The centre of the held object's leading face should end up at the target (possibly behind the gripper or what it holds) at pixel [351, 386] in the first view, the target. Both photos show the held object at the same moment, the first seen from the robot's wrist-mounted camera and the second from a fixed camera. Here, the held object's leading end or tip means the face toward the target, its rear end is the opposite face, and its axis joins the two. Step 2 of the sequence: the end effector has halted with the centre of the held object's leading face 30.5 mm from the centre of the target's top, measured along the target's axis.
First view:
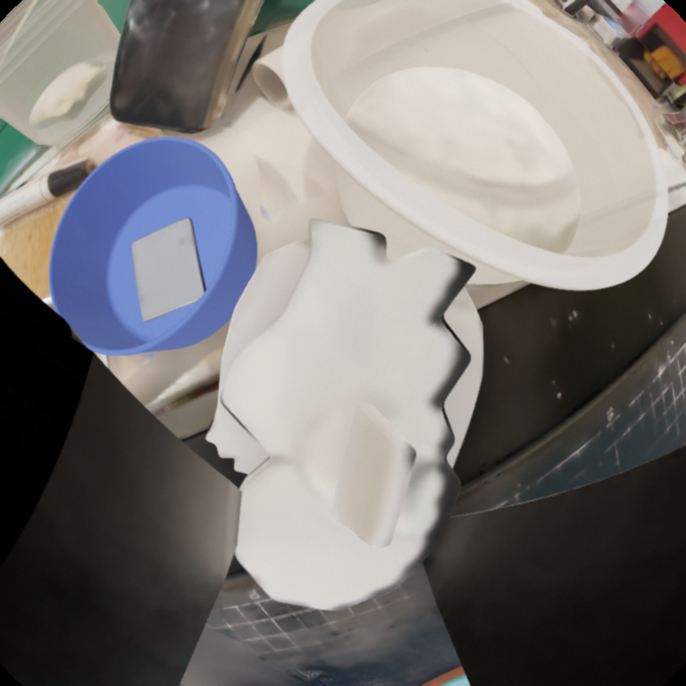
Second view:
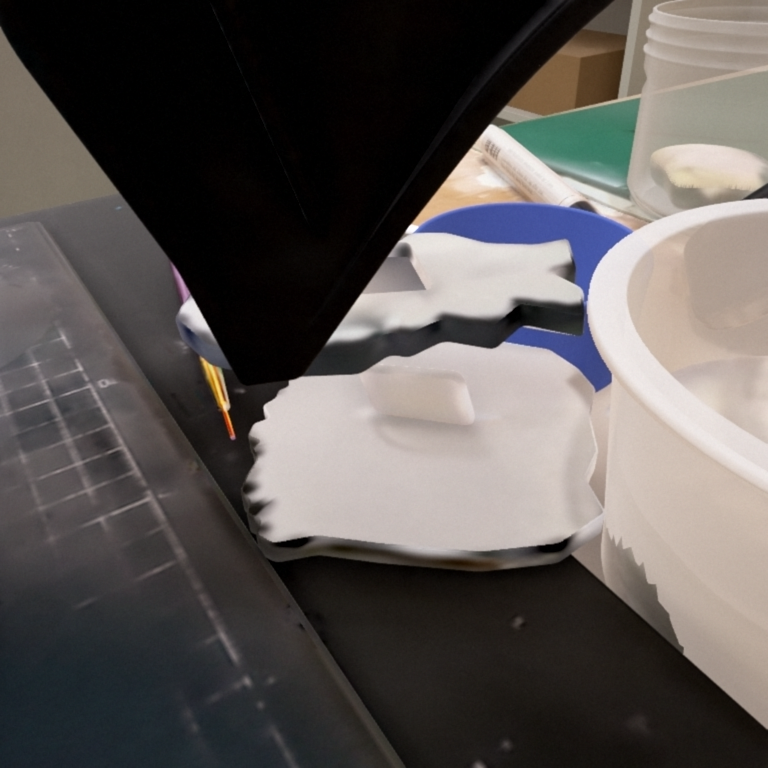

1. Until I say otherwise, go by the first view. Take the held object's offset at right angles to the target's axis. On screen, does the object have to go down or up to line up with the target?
Up
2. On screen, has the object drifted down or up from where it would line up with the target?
Down
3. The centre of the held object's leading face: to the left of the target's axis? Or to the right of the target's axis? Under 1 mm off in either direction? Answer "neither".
Left
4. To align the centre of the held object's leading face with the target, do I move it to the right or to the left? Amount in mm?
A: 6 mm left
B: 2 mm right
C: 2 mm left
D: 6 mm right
B
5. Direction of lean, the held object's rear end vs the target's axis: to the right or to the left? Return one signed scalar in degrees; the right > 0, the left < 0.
1
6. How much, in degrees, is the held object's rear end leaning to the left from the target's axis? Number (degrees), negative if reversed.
-1
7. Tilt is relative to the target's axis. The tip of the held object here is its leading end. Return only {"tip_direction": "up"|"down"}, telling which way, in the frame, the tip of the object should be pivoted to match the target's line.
{"tip_direction": "down"}
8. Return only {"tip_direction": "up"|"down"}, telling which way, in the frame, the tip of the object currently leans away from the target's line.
{"tip_direction": "up"}
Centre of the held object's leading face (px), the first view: [345, 449]
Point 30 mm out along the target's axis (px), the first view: [358, 402]
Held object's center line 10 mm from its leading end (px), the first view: [348, 472]
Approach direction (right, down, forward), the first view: [-0.02, 0.03, 1.00]
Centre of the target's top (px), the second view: [426, 422]
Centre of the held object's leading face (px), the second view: [381, 307]
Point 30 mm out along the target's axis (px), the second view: [426, 310]
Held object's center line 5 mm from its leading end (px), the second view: [378, 286]
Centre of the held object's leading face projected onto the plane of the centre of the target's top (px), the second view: [385, 420]
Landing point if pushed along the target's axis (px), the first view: [342, 418]
